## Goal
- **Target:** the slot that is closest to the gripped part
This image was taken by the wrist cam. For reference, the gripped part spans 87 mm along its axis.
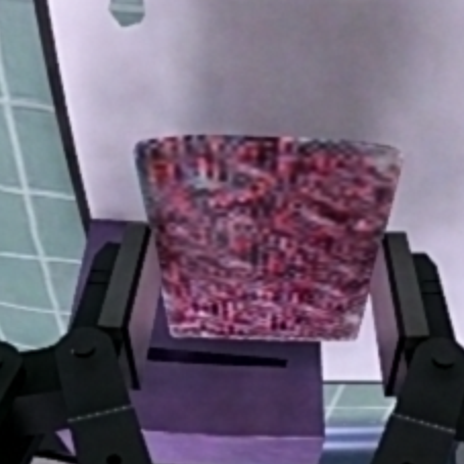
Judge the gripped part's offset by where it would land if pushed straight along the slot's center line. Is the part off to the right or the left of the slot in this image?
The right
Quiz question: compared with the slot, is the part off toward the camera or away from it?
Toward it
